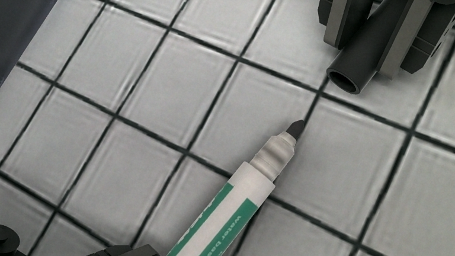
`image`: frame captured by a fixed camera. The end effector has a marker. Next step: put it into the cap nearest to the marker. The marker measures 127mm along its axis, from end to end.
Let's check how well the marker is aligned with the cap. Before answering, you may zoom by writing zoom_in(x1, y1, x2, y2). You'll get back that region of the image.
zoom_in(240, 30, 400, 190)
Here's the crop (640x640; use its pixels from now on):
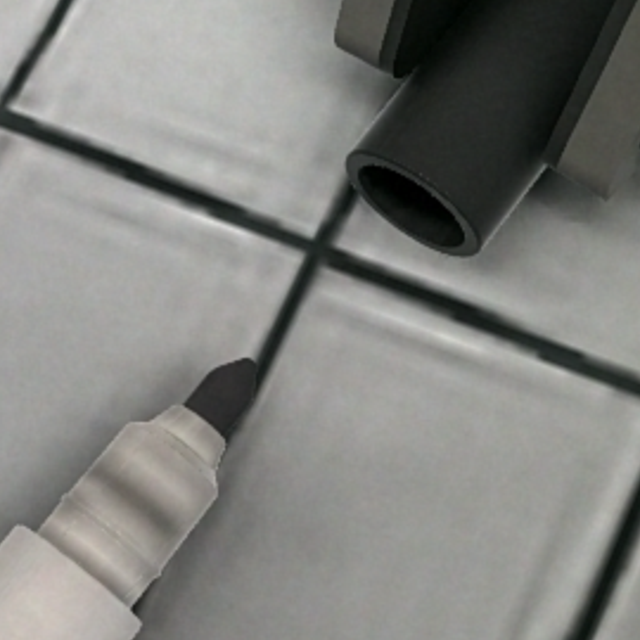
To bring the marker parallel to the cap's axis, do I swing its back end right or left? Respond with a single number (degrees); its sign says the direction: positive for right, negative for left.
1
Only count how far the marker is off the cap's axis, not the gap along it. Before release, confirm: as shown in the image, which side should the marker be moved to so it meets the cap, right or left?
Right
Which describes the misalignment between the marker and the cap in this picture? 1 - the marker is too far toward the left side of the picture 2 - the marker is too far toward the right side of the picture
1
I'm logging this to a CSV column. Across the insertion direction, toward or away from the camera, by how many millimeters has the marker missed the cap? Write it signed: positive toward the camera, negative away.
1.6
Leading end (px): (251, 360)
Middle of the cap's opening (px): (410, 206)
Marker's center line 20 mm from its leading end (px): (119, 524)
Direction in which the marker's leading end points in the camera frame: [0.63, -0.76, 0.12]
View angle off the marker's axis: 77°
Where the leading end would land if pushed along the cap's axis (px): (390, 184)
